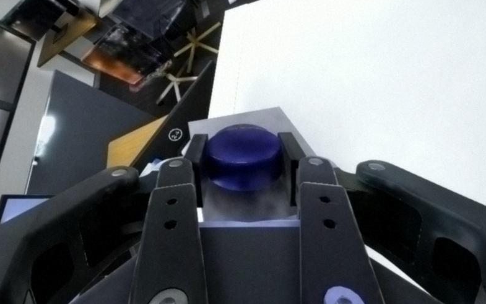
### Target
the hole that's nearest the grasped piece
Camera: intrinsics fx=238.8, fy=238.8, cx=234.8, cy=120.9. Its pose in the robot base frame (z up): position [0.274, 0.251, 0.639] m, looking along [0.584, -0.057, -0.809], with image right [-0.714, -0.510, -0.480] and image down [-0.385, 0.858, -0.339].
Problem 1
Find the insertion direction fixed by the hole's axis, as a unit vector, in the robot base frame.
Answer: [0.00, 0.64, -0.76]
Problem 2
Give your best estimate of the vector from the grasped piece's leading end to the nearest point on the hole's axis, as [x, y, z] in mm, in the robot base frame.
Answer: [20.1, -15.8, -13.3]
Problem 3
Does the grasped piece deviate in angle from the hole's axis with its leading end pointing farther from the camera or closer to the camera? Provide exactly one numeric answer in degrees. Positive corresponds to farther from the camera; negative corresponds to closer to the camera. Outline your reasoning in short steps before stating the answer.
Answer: If it were straight, the grasped piece would be seen about 43° from end-on
It's seen about 55° from end-on
Its tail end leans 55 - 43 = 12° farther from the camera, so its leading end points closer to the camera
Final answer: -12
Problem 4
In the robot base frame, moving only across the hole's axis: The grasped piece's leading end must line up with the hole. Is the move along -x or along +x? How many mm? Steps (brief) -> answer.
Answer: Move right ≈ -0.3 mm, along [-0.72, -0.53, -0.45]
Move farther from the camera ≈ 28.8 mm, along [0.69, -0.55, -0.47]
x: -0.3 × -0.72 + 28.8 × 0.69 = 20.1 mm
Final answer: +x, 20.1 mm
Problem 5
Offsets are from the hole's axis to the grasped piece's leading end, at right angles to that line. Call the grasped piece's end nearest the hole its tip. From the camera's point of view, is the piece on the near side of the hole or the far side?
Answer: The near side.
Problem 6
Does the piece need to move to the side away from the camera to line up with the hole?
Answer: Yes
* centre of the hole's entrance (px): (243, 142)
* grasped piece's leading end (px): (244, 167)
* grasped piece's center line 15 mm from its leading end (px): (243, 144)
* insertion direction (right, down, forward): [0.04, 0.81, 0.58]
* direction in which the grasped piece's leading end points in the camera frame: [0.04, 0.92, 0.40]
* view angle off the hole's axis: 49°
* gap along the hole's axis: 6.1 mm
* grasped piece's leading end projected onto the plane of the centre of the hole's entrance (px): (244, 175)
